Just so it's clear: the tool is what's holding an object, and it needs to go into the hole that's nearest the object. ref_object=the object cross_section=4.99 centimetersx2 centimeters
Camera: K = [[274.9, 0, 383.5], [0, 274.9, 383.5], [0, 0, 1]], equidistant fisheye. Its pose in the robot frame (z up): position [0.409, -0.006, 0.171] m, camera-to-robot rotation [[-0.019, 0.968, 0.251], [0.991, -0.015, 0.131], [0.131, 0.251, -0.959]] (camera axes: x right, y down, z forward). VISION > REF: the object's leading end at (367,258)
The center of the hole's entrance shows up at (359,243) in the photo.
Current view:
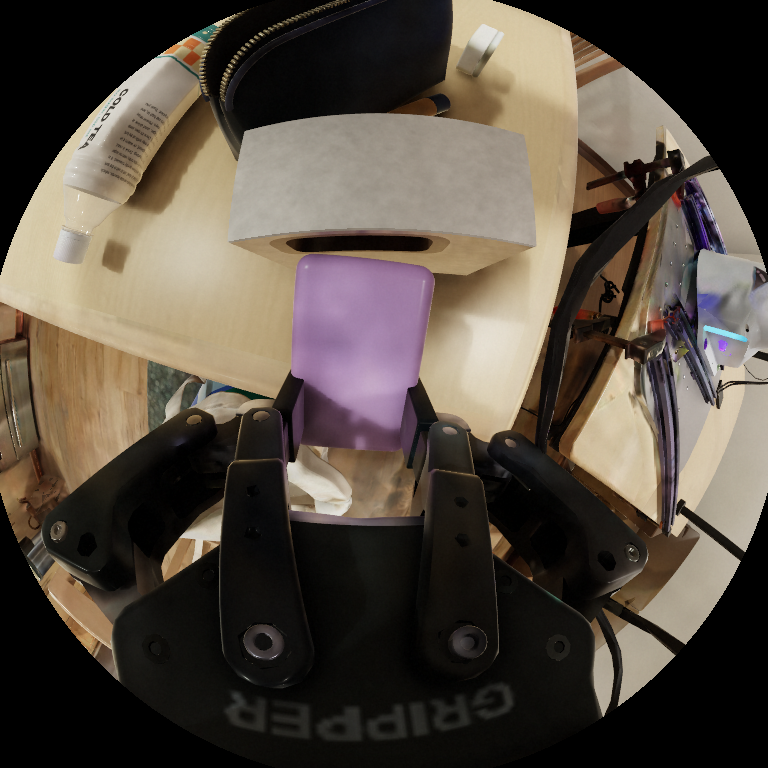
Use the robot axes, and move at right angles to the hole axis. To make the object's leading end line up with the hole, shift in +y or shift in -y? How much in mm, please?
3.2 mm -y

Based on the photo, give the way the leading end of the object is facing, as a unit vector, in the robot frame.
[-0.98, 0.09, 0.15]

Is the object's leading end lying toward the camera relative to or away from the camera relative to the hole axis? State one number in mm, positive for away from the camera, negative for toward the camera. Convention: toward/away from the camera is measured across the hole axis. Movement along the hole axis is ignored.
0.0

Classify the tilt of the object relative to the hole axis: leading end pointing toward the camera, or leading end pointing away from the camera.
toward

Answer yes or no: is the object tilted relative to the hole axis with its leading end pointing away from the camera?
no

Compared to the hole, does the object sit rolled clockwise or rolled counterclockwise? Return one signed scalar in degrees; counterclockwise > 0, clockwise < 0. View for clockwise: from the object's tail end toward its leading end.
-6

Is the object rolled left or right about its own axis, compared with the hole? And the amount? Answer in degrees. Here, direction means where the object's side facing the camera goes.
6° right

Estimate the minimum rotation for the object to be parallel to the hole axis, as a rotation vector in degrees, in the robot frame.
[0, -9, 5]

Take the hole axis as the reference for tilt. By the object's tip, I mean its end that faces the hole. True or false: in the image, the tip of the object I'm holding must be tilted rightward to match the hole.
False

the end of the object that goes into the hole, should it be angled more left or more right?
left

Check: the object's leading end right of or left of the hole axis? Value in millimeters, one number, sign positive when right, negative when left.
+3.2

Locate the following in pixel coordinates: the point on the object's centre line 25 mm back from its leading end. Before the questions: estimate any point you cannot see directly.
(359,324)

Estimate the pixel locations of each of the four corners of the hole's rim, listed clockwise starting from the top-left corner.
(280,240), (436,238), (426,252), (299,253)

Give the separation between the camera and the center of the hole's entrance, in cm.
10.5 cm

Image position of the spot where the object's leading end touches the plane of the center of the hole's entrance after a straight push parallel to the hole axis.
(367,243)

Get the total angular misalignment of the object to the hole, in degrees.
10
